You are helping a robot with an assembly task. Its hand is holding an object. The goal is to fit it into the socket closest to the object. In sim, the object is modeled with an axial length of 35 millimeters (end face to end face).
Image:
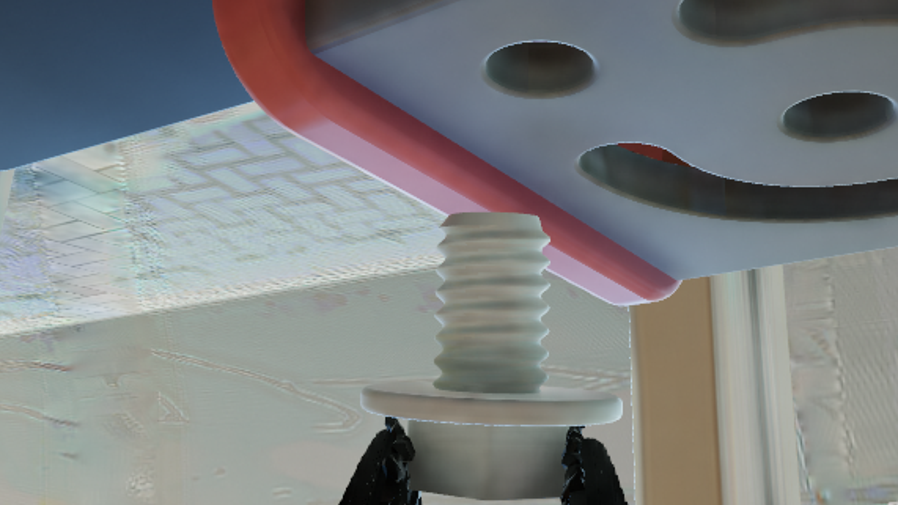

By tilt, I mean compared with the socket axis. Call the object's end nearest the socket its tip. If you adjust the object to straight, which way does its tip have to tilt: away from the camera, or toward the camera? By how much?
Away from the camera, 15 degrees
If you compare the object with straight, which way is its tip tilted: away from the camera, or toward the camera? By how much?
Toward the camera, 15 degrees
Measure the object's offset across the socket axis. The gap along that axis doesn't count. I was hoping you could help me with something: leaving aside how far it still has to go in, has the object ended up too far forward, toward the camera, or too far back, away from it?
forward
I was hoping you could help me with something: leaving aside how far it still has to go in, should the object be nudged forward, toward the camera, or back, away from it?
back
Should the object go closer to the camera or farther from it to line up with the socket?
Farther
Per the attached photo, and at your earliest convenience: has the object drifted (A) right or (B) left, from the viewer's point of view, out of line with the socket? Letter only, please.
B
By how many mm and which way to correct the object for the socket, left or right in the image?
6.3 mm right
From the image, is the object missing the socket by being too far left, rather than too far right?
Yes
